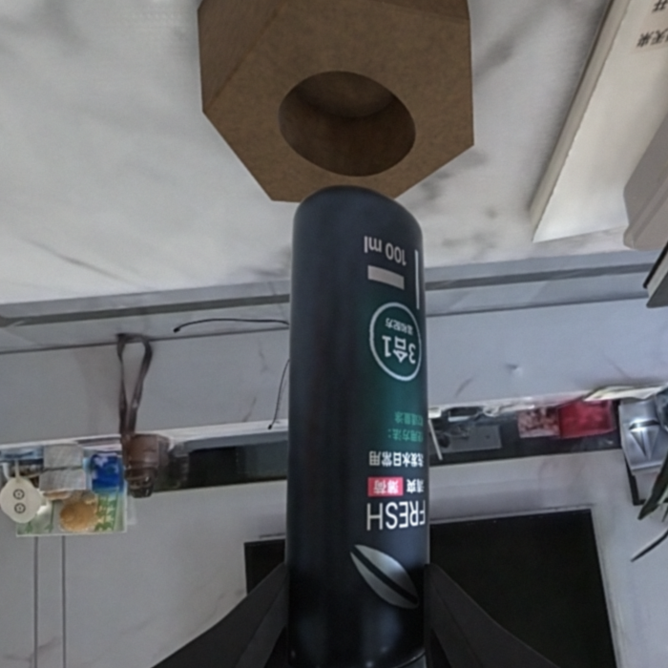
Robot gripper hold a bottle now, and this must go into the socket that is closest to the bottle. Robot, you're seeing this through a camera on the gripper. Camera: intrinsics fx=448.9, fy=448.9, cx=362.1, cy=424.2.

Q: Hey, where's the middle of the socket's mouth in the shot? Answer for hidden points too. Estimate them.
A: [349, 131]
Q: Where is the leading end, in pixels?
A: [360, 218]
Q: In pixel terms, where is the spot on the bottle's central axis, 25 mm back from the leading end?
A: [360, 306]
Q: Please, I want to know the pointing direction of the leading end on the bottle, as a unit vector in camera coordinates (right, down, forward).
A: [0.00, -0.99, 0.12]
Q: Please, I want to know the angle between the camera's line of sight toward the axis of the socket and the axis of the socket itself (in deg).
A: 49
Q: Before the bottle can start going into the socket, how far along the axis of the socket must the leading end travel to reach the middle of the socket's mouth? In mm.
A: 31 mm
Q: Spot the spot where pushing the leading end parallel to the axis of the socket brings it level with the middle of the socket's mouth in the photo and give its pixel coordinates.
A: [349, 117]
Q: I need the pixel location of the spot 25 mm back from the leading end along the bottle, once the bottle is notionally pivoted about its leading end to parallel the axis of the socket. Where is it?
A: [368, 305]
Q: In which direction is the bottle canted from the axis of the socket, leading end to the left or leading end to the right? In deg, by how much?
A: 5° right
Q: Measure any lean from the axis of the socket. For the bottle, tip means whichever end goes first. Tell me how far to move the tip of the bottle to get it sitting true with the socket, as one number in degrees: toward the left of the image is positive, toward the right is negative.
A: 5°
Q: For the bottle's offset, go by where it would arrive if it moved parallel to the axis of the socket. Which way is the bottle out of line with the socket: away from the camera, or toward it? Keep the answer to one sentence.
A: It is out of line toward the camera.
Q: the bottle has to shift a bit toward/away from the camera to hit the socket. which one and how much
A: away, 5 mm
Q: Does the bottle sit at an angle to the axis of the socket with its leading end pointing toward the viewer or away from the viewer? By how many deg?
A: 1° toward
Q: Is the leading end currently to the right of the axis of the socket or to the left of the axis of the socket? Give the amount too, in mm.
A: 0 mm
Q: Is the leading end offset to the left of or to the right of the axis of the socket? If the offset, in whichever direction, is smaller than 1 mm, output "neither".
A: neither
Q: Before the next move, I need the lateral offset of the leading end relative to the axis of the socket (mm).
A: 5
